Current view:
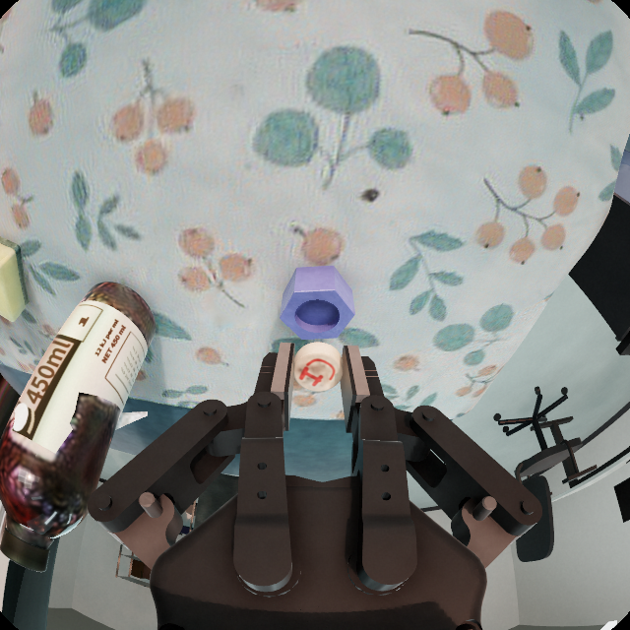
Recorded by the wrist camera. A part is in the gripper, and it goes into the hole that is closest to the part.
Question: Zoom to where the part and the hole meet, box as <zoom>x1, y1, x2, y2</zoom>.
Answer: <zoom>270, 260, 390, 380</zoom>
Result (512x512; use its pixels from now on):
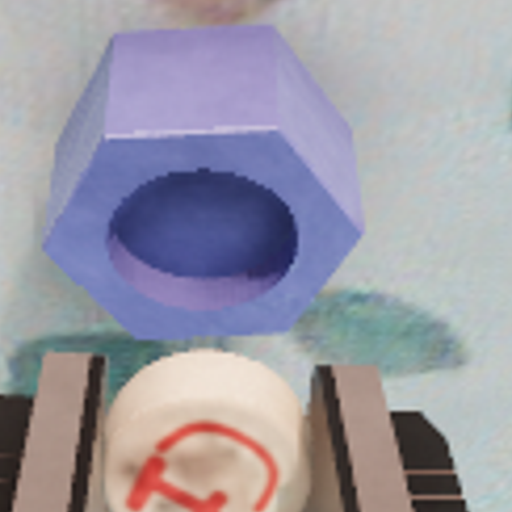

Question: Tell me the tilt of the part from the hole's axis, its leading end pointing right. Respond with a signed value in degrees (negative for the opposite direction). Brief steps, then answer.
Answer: Leading end at (206, 433)
10 mm back along its center line: (206, 484)
If it were straight, that would be at (206, 503)
The difference has a component of 0.0 px right
At about 9.11 px/mm, that's 0.0 / 9.11 = 0.0 mm
Its back end leans asin(0.0 / 10) = 0° that way
Final answer: 0

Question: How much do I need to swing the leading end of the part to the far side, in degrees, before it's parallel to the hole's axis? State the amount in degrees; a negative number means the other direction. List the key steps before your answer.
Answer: Leading end at (206, 433)
10 mm back along its center line: (206, 484)
If it were straight, that would be at (206, 503)
The difference has a component of 15.9 px to the near side
At about 5.23 px/mm, that's 15.9 / 5.23 = 3.0 mm
Its back end leans asin(3.0 / 10) = 17° that way, so its leading end points to the far side
Final answer: -17

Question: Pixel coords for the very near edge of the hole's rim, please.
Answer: (202, 169)

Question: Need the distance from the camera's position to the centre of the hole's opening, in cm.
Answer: 16.9 cm

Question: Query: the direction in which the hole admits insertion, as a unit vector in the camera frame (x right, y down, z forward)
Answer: [0.01, -0.68, 0.73]

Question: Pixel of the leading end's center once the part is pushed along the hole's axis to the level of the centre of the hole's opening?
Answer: (206, 244)

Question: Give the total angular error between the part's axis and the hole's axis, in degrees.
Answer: 18
